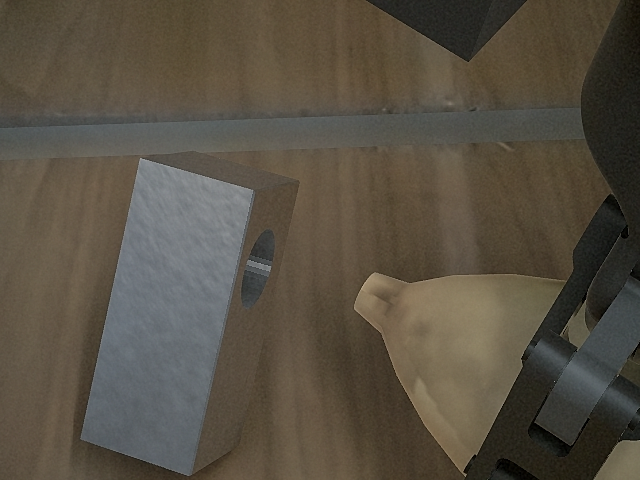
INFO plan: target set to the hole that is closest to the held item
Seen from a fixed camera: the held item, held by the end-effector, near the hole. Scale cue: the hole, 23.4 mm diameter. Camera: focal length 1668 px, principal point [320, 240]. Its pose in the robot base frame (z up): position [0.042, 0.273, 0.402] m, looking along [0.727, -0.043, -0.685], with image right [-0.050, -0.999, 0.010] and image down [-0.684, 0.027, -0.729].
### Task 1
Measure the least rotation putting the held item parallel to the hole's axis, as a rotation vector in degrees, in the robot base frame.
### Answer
[-7, 3, 10]

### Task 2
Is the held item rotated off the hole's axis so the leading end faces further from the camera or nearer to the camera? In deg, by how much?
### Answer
Further, 1 degree

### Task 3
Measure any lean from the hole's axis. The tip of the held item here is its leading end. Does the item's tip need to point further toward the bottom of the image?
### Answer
Yes

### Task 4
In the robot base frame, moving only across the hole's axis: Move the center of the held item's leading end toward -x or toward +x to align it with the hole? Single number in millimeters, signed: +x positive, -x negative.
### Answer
-3.4

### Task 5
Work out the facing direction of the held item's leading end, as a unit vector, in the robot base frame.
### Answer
[0.57, 0.81, 0.14]

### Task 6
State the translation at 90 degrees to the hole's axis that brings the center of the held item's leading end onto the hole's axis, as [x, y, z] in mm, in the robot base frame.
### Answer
[-3.4, 1.6, 0.0]

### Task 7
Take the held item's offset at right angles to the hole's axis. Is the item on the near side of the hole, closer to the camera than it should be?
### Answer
No
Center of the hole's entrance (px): [258, 268]
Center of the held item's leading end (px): [362, 289]
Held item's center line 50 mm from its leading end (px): [518, 378]
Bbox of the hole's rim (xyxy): [241, 229, 274, 308]
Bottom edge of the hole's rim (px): [246, 308]
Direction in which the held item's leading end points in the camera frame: [-0.83, -0.47, 0.29]
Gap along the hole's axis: 30.2 mm
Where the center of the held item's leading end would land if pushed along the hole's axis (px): [263, 260]
